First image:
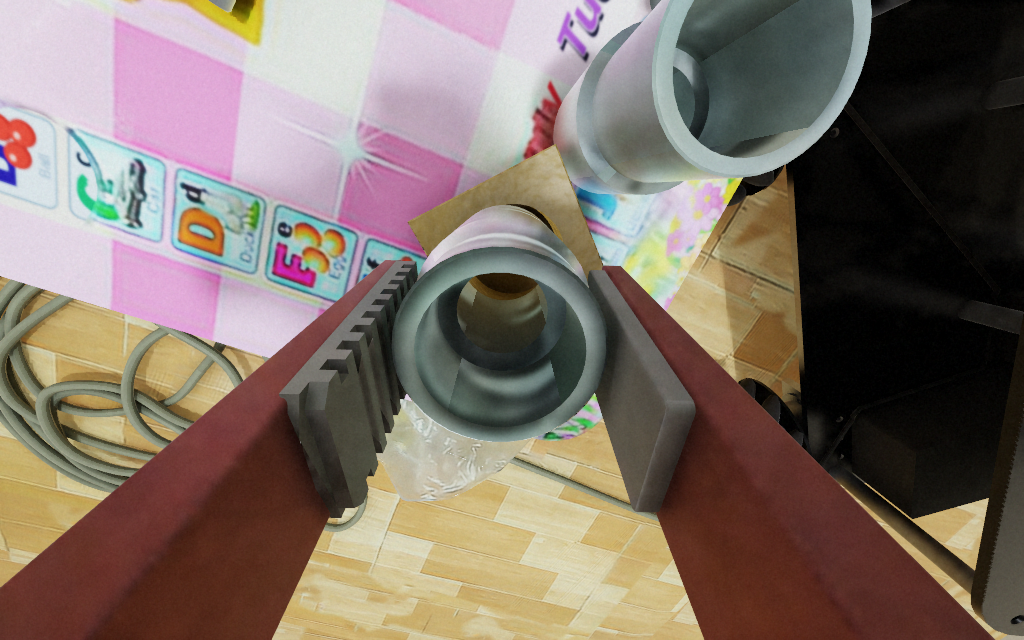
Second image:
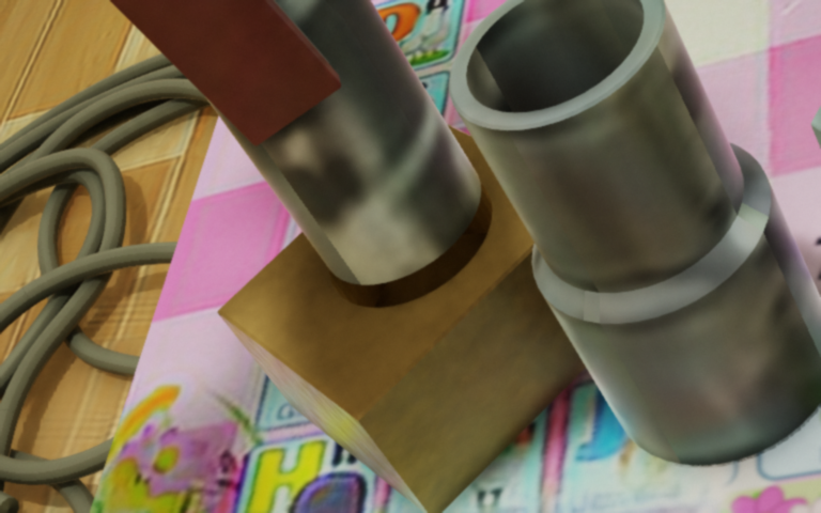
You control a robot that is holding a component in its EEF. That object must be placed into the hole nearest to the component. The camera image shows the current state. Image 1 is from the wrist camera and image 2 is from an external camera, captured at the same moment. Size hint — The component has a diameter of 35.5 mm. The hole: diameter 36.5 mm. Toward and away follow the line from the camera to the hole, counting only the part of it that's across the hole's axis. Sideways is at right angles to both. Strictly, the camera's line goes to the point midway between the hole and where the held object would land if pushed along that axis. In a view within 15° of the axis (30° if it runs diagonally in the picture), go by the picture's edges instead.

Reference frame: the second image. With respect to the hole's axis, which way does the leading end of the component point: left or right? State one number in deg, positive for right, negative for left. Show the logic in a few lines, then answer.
Leading end at (401, 218)
30 mm back along its center line: (330, 112)
If it were straight, that would be at (333, 114)
The difference has a component of 1.1 px left
At about 5.21 px/mm, that's 1.1 / 5.21 = 0.2 mm
Its tail end leans asin(0.2 / 30) = 0° that way
So: 0

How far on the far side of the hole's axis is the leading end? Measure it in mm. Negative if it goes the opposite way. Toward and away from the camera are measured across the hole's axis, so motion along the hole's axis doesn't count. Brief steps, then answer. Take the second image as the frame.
Leading end at (401, 218), hole at (409, 237)
Gap along the axis ≈ 2.6 mm
Pushed straight in, it lands at (407, 227)
Its miss has a component of 10.0 px away from the camera
Scale that way ≈ 3.01 px/mm
Offset = 10.0 / 3.01 = 3.3 mm
So: 3.3

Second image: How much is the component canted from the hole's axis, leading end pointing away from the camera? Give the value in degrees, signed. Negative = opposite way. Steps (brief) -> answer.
Leading end at (401, 218)
30 mm back along its center line: (330, 112)
If it were straight, that would be at (333, 114)
The difference has a component of 3.0 px away from the camera
At about 2.85 px/mm, that's 3.0 / 2.85 = 1.1 mm
Its tail end leans asin(1.1 / 30) = 2° that way, so its leading end points toward the camera
So: -2
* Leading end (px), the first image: (504, 259)
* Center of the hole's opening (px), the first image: (513, 258)
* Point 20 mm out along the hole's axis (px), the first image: (517, 270)
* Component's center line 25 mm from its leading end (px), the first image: (503, 277)
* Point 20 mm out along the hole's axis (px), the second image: (364, 169)
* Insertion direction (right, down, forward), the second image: [0.43, 0.65, 0.62]
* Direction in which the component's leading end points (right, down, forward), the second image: [0.45, 0.67, 0.59]
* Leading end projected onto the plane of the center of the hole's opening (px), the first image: (504, 258)

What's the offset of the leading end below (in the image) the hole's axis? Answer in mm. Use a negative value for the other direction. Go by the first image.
-0.2

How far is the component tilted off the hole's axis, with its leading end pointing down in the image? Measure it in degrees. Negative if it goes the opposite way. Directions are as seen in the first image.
-1

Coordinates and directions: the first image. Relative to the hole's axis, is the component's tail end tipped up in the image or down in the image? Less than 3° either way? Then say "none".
none
